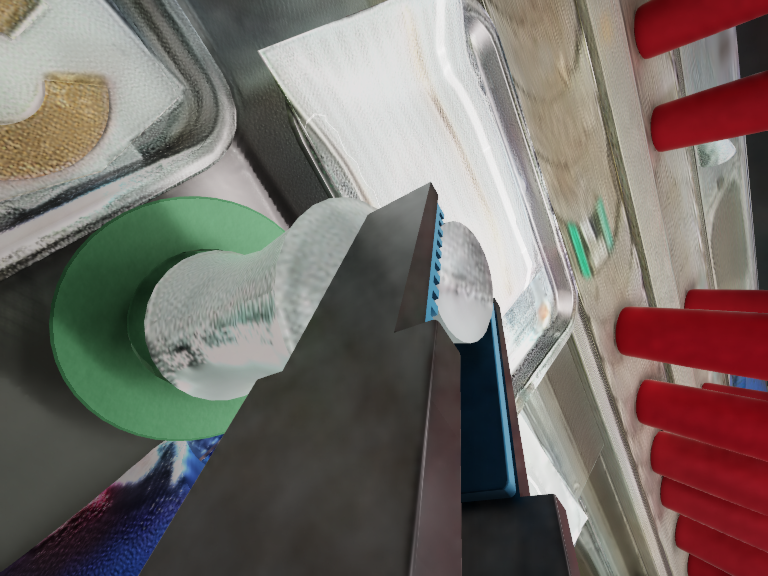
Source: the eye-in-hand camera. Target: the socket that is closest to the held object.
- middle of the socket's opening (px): x=211, y=318
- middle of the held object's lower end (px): x=229, y=323
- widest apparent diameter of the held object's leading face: 150 px
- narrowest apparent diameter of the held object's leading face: 147 px
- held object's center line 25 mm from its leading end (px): x=261, y=317
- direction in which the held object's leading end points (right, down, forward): [-0.74, 0.15, 0.65]
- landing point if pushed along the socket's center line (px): x=215, y=316
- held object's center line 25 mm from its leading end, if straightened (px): x=247, y=330

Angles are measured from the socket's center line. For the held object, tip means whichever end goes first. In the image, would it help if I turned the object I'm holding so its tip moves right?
Yes

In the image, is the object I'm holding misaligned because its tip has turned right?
No

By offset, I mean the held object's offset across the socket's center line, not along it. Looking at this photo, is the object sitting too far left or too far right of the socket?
It's sitting too far right.

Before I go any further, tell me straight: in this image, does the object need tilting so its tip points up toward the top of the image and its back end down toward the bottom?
Yes

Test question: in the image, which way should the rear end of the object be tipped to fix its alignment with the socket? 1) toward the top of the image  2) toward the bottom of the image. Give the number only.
2
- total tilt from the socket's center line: 16 degrees
